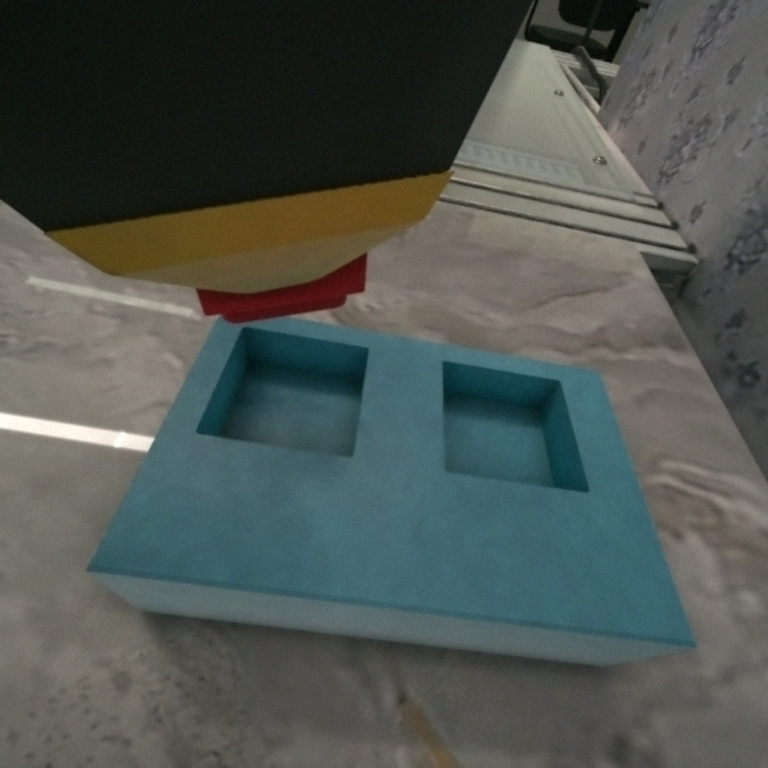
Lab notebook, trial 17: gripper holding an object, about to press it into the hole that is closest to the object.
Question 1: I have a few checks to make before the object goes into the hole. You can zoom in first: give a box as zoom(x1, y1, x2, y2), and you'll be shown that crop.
zoom(110, 200, 470, 560)
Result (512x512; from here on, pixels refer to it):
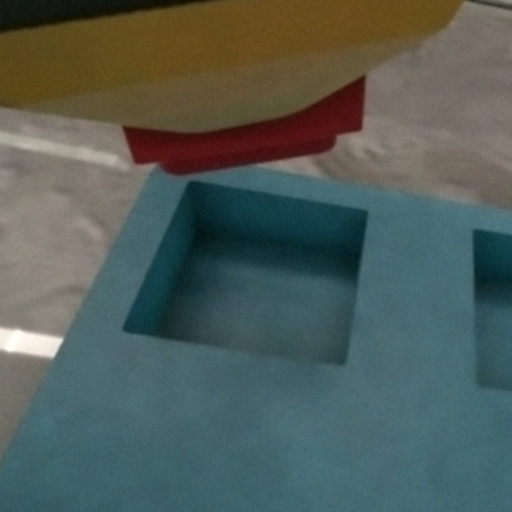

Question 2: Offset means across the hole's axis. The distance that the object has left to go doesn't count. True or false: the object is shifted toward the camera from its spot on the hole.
False

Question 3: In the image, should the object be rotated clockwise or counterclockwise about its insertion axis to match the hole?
clockwise

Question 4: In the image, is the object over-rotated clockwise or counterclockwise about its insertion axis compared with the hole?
counterclockwise

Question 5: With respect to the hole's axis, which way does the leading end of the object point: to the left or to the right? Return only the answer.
right
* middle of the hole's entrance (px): (259, 263)
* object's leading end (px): (238, 111)
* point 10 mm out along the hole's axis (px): (259, 225)
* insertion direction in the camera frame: [-0.16, 0.63, 0.76]
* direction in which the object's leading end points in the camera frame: [-0.09, 0.62, 0.78]

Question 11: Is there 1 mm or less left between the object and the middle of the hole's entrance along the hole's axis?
no
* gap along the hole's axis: 22.3 mm
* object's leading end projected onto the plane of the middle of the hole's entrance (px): (243, 208)
